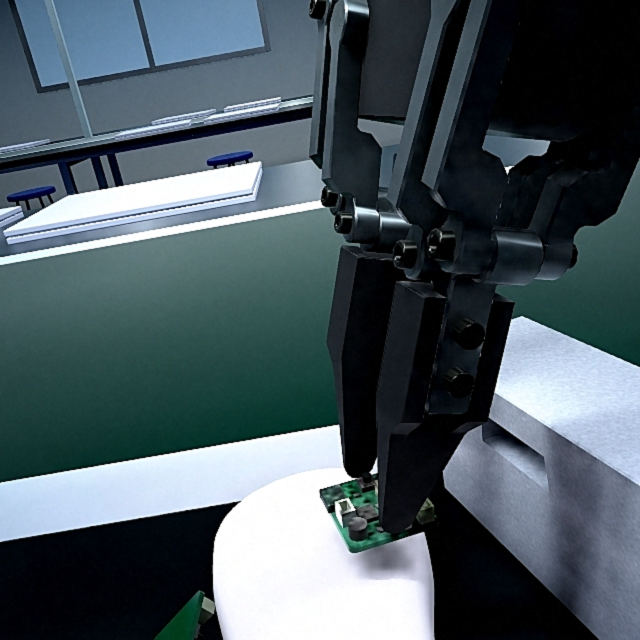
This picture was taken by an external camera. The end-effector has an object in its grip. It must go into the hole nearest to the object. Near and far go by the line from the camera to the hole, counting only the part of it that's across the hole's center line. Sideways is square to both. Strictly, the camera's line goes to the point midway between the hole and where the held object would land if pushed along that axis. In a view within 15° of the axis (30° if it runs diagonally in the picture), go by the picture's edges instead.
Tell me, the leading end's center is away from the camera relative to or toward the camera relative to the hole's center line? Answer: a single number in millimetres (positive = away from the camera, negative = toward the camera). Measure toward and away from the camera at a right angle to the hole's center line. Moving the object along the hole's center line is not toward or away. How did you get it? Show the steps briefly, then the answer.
Leading end at (417, 488), hole at (512, 449)
Gap along the axis ≈ 28.9 mm
Pushed straight in, it lands at (512, 450)
Its miss has a component of 0.1 px toward the camera
Scale that way ≈ 1.78 px/mm
Offset = 0.1 / 1.78 = 0.1 mm
Answer: -0.1
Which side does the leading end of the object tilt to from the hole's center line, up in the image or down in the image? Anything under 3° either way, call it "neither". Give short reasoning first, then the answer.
Leading end at (417, 488)
20 mm back along its center line: (344, 509)
If it were straight, that would be at (346, 516)
The difference has a component of 7.4 px up in the image
At about 4.24 px/mm, that's 7.4 / 4.24 = 1.7 mm
Its tail end leans asin(1.7 / 20) = 5° that way, so its leading end points down in the image
Answer: Down
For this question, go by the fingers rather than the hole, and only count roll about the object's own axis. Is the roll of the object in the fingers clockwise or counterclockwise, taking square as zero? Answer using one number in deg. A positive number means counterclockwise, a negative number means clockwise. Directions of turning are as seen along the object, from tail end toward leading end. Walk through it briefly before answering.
Across its leading end, its midline runs from (417, 479) to (418, 497)
Square in the fingers, that would run from (417, 478) to (418, 497)
So it's rolled about 2° clockwise
Answer: -2
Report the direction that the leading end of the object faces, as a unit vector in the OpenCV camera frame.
[0.95, -0.20, 0.25]
